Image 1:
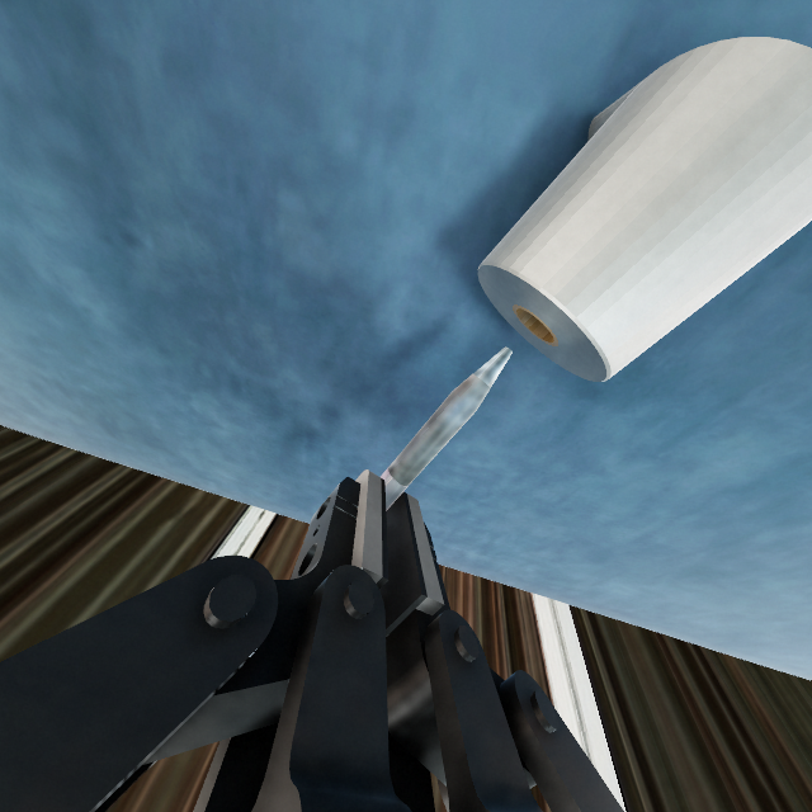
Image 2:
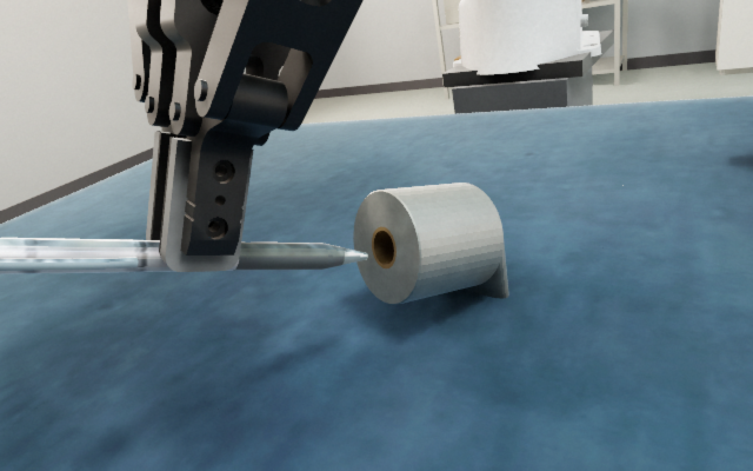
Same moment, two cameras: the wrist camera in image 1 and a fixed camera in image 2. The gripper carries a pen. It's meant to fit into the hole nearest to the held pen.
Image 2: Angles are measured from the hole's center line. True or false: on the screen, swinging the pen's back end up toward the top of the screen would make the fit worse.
True

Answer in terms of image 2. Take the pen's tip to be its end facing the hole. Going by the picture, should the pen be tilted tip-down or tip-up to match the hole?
tip-up

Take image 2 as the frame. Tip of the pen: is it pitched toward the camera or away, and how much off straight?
Away, 5°

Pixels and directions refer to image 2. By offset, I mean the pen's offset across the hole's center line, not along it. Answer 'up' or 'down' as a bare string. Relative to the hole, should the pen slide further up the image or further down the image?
up
